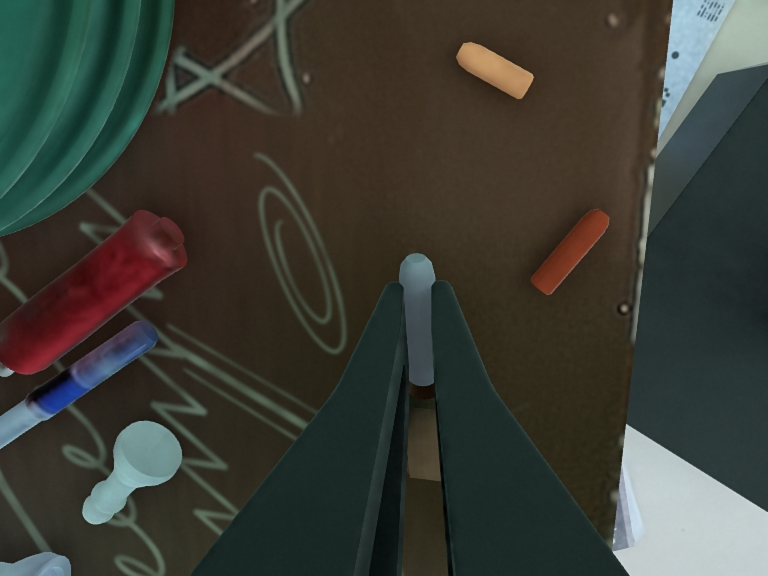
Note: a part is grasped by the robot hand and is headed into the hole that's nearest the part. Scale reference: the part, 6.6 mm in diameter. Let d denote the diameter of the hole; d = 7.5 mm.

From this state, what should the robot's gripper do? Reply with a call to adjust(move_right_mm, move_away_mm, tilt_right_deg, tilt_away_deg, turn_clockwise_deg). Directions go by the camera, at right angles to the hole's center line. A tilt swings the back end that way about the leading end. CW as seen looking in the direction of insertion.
adjust(0.2, -0.2, 0, -7, 0)
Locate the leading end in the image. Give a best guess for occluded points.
(423, 377)
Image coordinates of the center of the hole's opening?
(424, 385)
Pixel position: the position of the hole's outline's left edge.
(406, 386)
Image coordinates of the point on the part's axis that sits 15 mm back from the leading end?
(419, 316)
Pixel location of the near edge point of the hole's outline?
(425, 399)
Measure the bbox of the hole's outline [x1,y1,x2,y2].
[406, 372, 443, 399]
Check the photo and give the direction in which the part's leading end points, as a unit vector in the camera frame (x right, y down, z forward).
[0.08, 0.85, 0.53]
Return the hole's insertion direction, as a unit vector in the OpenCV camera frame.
[0.08, 0.77, 0.63]
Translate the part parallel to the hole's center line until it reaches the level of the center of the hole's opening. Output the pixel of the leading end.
(423, 384)
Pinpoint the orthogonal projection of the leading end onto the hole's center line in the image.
(424, 377)
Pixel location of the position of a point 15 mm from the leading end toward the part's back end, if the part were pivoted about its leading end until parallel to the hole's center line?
(420, 323)
